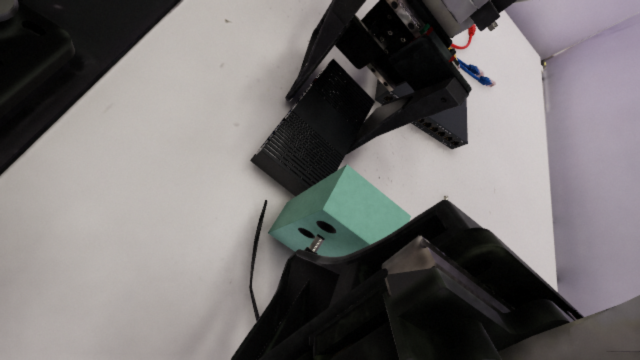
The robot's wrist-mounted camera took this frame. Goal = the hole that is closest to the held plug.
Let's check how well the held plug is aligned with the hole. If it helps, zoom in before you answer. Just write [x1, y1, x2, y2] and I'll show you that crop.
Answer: [280, 180, 380, 280]
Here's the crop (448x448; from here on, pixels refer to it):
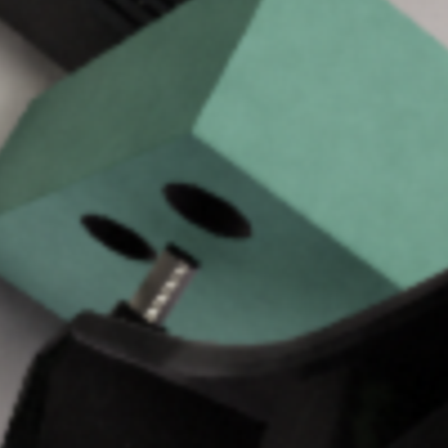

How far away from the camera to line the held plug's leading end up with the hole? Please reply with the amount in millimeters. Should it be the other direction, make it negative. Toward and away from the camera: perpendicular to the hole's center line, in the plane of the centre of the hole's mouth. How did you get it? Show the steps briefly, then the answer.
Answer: Leading end at (185, 252), hole at (207, 211)
Gap along the axis ≈ 3.1 mm
Pushed straight in, it lands at (195, 233)
Its miss has a component of 25.0 px away from the camera
Scale that way ≈ 2.69 px/mm
Offset = 25.0 / 2.69 = 9.3 mm
Answer: -9.3

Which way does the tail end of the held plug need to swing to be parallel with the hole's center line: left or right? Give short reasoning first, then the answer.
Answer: Leading end at (185, 252)
10 mm back along its center line: (145, 314)
If it were straight, that would be at (152, 316)
The difference has a component of 7.8 px left
At about 7.4 px/mm, that's 7.8 / 7.4 = 1.1 mm
Its tail end leans asin(1.1 / 10) = 6° that way, so its leading end points right
Answer: Right

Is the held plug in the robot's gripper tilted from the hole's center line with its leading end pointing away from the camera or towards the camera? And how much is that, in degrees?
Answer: Towards, 22°
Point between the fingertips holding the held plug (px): (151, 332)
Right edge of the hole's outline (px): (245, 231)
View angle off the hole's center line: 68°
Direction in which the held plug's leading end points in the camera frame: [0.55, -0.82, 0.12]
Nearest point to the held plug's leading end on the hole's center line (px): (197, 231)
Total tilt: 23°
